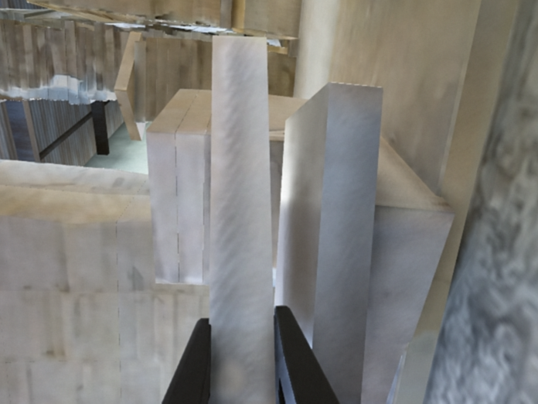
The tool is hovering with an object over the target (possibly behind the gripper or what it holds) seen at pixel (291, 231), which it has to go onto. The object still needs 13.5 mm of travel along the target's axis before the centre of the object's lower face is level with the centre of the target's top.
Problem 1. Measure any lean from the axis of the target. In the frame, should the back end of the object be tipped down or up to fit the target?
up
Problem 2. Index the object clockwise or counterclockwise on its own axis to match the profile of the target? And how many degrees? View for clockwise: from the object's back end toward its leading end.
clockwise, 14.9°
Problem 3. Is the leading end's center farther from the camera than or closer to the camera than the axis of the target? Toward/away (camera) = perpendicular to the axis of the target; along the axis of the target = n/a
closer
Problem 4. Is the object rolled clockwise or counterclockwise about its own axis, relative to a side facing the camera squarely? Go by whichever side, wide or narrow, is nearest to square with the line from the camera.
counterclockwise
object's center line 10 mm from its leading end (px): (232, 231)
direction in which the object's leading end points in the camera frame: [0.99, 0.00, 0.13]
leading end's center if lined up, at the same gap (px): (258, 230)
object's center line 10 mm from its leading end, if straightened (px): (232, 229)
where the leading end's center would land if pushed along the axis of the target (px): (295, 232)
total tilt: 3.8°
